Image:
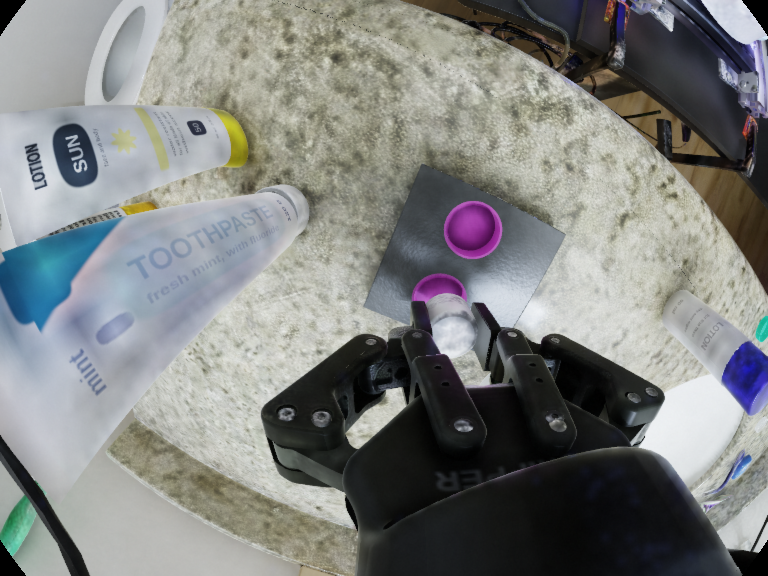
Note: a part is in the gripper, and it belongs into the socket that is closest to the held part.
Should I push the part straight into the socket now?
Not yet. Tilt the part's back end 6° to the left, pivoting on its leading end. Move the part 3 mm to the left and 3 mm toward the viewer. Then slide it straight in.
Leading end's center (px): (445, 316)
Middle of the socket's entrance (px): (439, 299)
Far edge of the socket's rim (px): (441, 322)
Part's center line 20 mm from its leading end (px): (451, 334)
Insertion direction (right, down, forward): [0.13, -0.38, 0.92]
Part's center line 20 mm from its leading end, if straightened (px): (447, 335)
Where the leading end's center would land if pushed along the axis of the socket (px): (444, 304)
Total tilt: 6°
